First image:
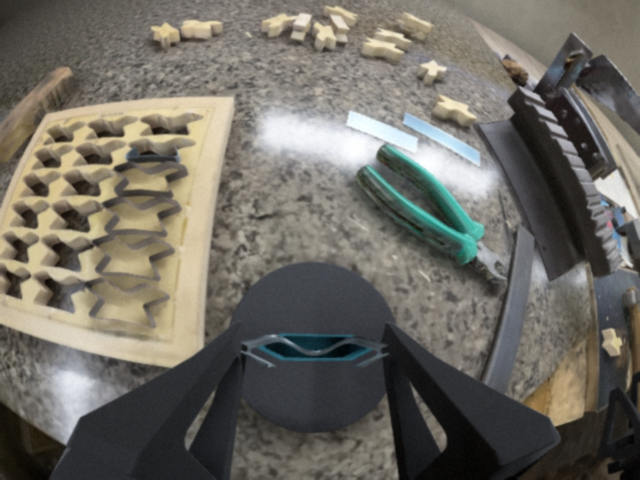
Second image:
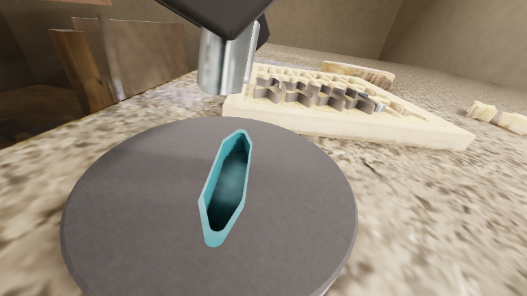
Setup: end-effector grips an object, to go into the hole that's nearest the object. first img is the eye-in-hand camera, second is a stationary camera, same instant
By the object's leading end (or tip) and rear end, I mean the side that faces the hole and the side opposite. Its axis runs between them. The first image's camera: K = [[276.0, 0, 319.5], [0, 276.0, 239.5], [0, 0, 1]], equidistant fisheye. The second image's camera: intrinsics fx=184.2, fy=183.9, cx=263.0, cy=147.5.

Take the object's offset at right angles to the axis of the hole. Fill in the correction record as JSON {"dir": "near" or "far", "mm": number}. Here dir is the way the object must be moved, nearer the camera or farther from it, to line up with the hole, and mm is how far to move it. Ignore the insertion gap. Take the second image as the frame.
{"dir": "near", "mm": 8.3}
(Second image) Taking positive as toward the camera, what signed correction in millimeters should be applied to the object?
+8.3 mm
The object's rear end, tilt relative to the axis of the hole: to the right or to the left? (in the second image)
right
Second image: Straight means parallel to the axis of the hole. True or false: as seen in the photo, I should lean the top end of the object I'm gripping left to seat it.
True
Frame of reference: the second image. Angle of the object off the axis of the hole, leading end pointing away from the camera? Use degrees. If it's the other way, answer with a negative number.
-8
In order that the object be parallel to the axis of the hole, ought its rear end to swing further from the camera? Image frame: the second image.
no
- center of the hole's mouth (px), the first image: (317, 347)
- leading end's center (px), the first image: (314, 355)
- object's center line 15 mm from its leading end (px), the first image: (314, 353)
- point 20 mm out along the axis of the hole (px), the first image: (325, 348)
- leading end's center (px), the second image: (229, 83)
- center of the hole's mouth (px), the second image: (231, 165)
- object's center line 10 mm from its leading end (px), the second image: (233, 54)
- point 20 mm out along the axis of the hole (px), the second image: (233, 124)
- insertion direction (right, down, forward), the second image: [-0.13, 0.83, 0.54]
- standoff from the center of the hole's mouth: 32.9 mm
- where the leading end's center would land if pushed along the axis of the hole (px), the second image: (227, 154)
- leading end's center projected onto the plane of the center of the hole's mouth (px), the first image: (304, 352)
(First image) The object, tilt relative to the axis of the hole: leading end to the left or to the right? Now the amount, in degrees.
right, 9 degrees
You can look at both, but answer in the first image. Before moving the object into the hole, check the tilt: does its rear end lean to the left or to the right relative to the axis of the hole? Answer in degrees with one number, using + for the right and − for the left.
-9
